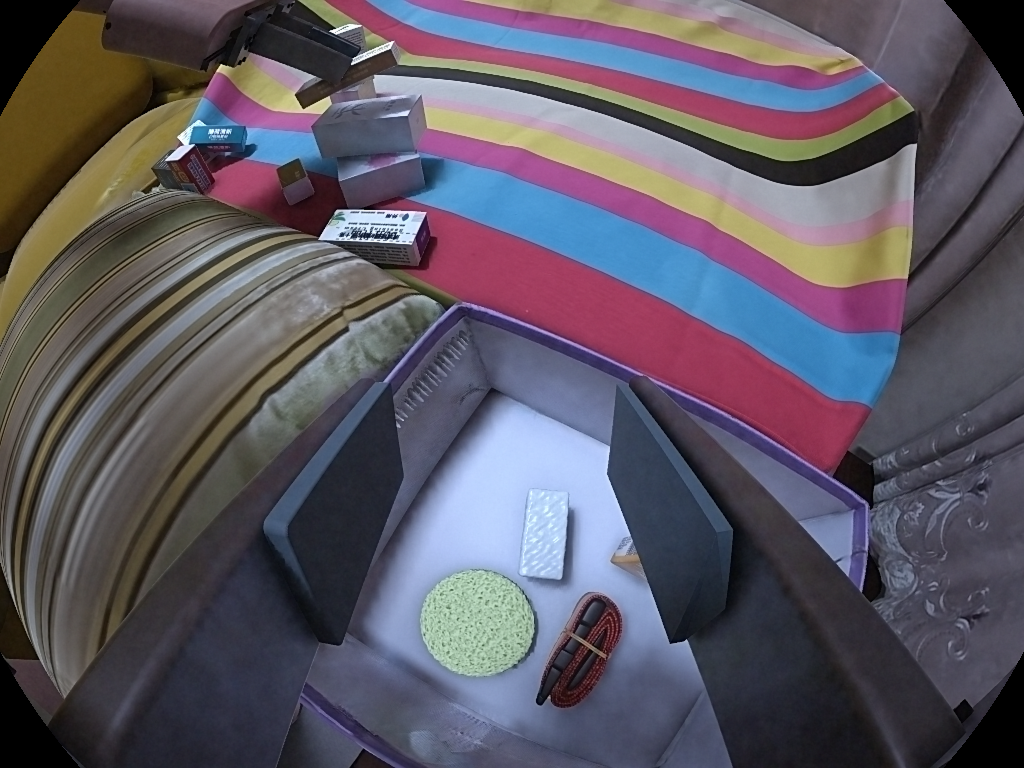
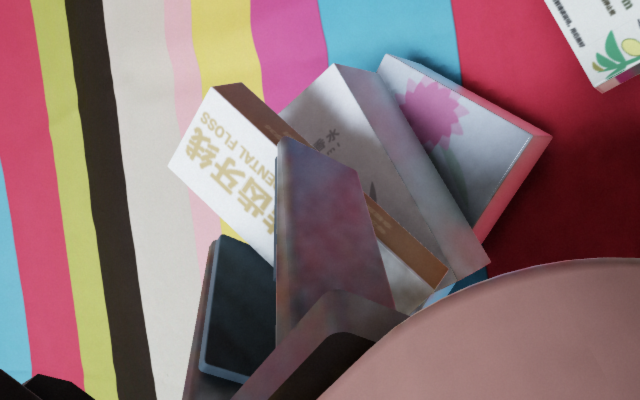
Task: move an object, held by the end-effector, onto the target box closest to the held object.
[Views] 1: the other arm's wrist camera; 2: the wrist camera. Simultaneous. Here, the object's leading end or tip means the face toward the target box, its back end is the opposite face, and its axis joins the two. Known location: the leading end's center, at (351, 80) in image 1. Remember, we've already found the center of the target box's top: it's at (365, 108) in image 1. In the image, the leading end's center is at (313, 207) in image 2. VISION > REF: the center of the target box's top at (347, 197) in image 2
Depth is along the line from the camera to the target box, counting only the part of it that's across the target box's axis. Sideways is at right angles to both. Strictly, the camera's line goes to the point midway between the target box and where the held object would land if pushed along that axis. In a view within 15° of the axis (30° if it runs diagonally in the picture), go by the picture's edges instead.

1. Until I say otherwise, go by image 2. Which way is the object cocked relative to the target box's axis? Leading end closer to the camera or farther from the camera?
Farther
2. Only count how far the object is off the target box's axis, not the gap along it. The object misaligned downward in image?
Yes
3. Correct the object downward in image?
No
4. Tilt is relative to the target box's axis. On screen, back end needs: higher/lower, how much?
Higher, 13°
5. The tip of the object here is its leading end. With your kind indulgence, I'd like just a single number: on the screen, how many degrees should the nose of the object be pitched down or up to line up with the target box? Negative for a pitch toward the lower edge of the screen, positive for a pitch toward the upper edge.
-13°
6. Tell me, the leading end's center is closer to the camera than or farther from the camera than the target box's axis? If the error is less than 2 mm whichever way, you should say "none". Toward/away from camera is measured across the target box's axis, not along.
Closer
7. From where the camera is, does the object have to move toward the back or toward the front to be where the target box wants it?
back
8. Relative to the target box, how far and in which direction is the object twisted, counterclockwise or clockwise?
It's twisted 14° counterclockwise.
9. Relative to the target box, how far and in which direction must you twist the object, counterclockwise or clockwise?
Twist it 14° clockwise.
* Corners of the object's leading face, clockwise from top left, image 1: (312, 96), (401, 55), (398, 65), (302, 110)
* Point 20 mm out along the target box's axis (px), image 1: (360, 87)
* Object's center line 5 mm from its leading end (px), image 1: (349, 75)
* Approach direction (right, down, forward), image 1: [-0.01, 0.43, 0.90]
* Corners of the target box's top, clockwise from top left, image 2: (256, 130), (334, 60), (460, 280), (359, 332)
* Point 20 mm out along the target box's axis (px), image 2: (313, 202)
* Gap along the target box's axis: 29 mm
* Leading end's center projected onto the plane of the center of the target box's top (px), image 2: (362, 199)
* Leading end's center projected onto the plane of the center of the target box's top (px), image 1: (359, 111)
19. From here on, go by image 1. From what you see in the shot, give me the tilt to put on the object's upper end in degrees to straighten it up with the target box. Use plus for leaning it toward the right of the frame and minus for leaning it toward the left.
12°
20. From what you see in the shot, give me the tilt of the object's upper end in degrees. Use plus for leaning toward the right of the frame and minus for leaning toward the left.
-12°
